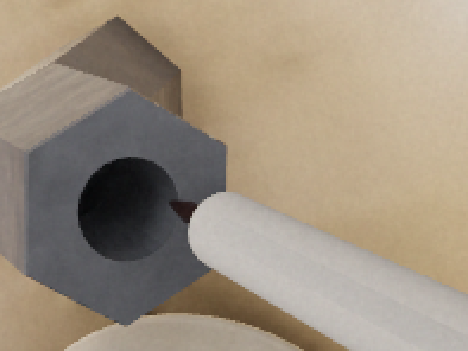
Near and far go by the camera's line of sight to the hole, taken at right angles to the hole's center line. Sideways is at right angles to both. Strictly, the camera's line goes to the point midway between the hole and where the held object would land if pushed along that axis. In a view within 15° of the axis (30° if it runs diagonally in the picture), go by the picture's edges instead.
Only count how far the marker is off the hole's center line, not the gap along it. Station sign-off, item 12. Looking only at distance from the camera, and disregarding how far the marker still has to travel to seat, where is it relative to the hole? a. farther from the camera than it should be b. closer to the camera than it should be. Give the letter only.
a
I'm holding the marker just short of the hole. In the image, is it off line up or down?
up
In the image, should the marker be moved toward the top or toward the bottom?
Bottom
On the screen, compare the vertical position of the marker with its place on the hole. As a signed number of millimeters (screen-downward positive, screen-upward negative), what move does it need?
+3.0 mm
